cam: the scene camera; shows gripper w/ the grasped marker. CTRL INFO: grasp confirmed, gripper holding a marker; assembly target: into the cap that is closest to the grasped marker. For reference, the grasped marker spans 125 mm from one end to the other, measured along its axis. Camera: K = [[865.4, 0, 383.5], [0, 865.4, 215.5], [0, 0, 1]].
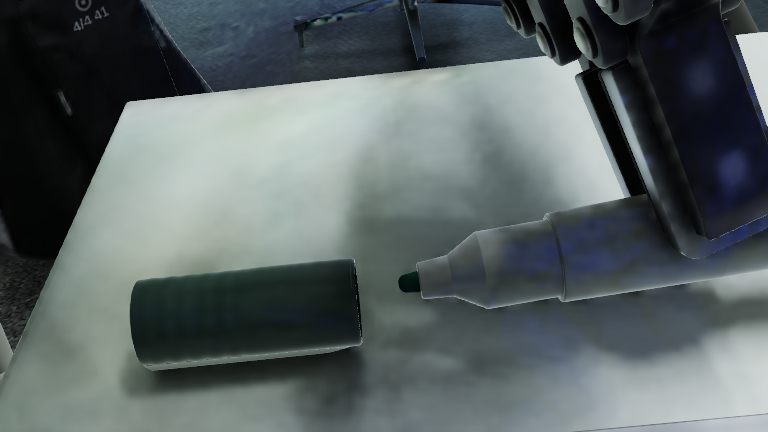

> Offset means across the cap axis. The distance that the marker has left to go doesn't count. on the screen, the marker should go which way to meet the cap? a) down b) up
a

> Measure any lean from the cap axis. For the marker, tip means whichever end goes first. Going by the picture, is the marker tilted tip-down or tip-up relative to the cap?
tip-down

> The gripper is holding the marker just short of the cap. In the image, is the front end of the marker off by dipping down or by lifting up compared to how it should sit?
down

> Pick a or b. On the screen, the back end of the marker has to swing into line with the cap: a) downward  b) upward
a
